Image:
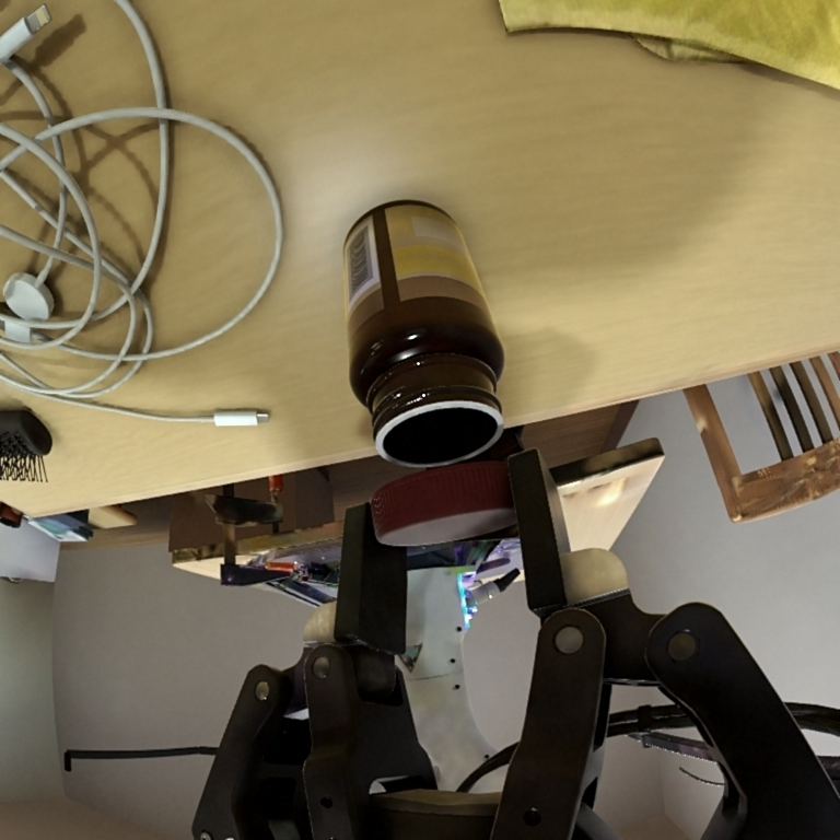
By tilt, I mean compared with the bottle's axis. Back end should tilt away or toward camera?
toward
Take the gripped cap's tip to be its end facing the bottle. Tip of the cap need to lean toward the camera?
No
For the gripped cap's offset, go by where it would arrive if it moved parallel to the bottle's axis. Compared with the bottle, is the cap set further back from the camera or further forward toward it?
Further back
